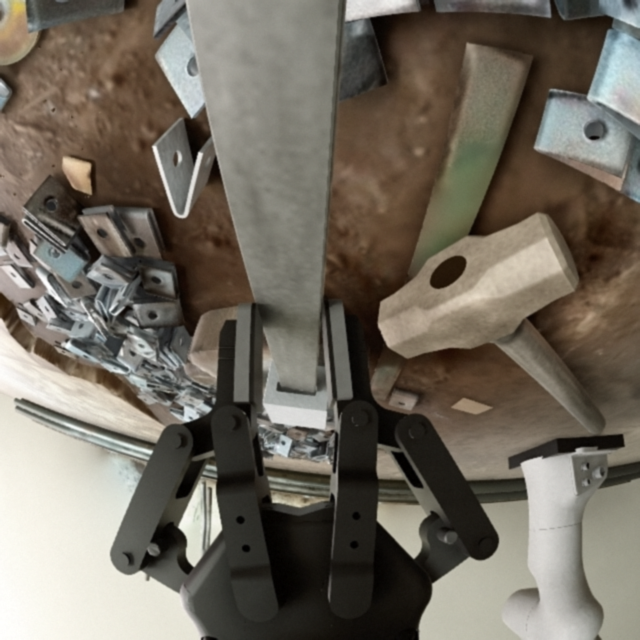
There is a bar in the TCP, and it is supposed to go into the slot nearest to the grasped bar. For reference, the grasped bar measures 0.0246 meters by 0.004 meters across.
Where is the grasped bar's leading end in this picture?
x=298, y=387

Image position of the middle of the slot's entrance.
x=296, y=388

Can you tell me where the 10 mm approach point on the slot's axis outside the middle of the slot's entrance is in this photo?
x=295, y=383

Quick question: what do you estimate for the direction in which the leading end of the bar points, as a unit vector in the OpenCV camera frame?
[-0.03, 0.43, 0.90]

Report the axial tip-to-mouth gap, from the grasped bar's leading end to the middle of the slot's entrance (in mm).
0.7 mm

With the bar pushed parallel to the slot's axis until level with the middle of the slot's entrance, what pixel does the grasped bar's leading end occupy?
x=298, y=387

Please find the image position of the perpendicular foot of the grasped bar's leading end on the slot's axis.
x=296, y=388

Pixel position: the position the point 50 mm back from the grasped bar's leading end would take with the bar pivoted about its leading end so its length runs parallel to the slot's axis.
x=294, y=355

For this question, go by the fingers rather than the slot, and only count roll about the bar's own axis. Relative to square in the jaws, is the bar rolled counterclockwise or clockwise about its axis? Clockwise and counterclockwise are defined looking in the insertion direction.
Clockwise

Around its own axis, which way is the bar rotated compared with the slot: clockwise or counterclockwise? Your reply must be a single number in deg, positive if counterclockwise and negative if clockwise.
-4

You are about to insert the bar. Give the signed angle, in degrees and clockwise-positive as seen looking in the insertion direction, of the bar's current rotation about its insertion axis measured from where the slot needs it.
+4°

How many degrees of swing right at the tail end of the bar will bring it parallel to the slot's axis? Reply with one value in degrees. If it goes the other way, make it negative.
0

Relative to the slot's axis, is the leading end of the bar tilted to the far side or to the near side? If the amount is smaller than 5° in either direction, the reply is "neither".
Far side

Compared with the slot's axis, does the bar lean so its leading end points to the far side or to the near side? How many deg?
Far side, 7°
